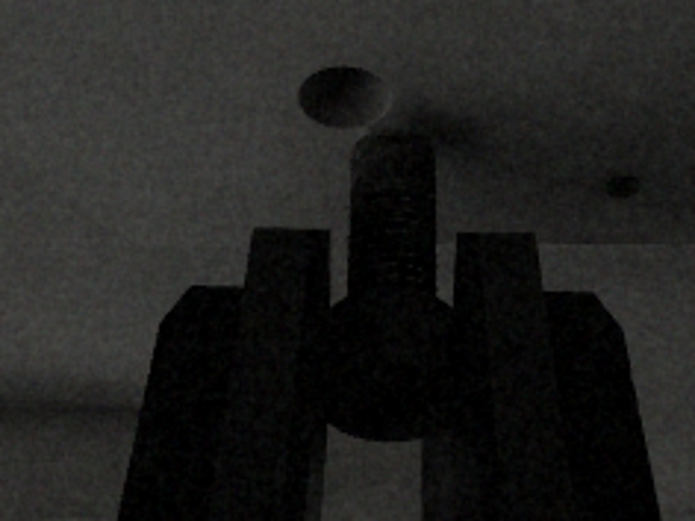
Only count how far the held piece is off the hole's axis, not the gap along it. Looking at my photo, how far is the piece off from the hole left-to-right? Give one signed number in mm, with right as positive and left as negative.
+5 mm

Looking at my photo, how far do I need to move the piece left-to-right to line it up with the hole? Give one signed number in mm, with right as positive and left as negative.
-5 mm

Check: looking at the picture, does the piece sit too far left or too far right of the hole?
Too far right

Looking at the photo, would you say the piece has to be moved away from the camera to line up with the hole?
No

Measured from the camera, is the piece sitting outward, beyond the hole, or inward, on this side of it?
Outward
